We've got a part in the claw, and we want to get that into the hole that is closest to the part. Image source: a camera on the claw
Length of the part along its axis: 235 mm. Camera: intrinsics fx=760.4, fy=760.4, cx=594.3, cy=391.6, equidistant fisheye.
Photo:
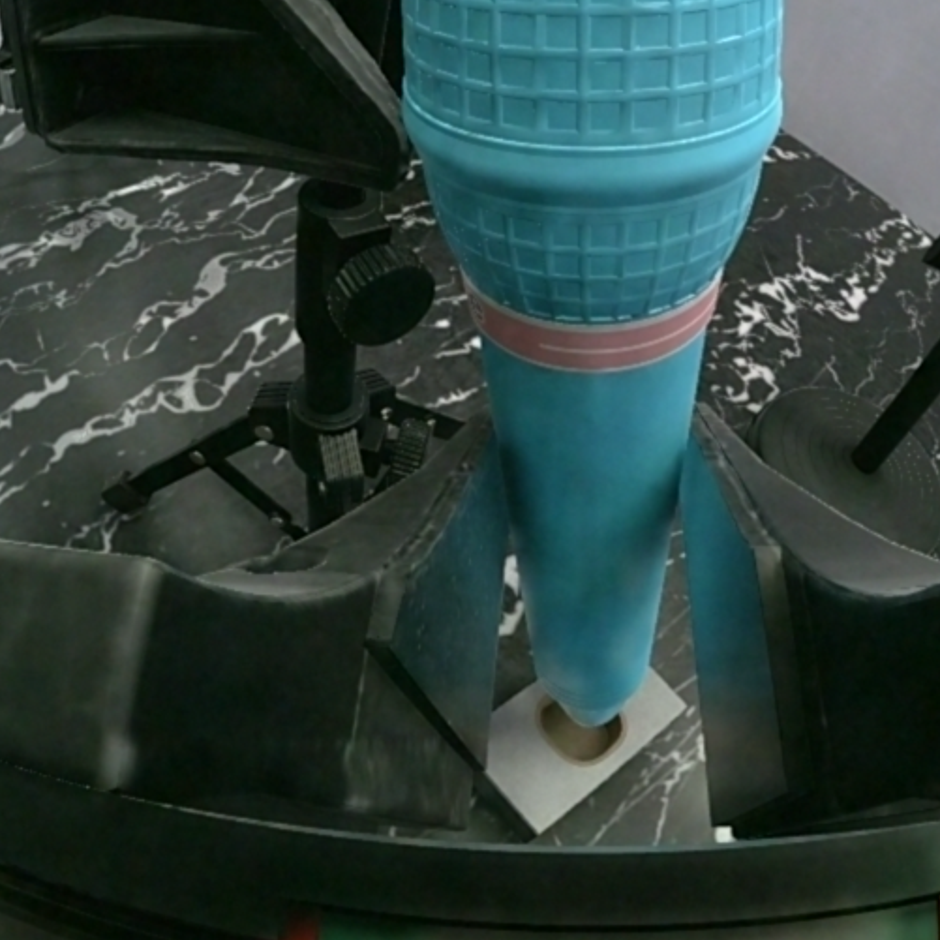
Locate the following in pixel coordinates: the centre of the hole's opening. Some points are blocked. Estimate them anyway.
(581, 721)

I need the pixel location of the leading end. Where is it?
(591, 704)

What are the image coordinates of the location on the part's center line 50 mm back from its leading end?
(591, 639)

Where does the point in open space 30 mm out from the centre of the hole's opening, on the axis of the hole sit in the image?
(607, 691)

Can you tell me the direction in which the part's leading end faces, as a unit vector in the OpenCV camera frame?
[-0.01, 0.69, 0.72]

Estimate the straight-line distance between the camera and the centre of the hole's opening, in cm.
26.0 cm

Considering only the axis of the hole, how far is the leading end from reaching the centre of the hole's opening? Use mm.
10.0 mm

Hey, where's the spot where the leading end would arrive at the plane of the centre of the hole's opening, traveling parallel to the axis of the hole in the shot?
(583, 713)

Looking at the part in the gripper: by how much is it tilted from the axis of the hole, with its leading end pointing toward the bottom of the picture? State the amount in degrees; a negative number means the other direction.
+1

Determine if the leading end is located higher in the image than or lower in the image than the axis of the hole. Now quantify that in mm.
higher, 2.9 mm

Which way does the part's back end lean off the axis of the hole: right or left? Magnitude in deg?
left, 16 deg

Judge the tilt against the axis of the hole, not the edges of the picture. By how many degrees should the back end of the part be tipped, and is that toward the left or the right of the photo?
16°, toward the right.

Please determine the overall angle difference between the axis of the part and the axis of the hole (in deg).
16 deg
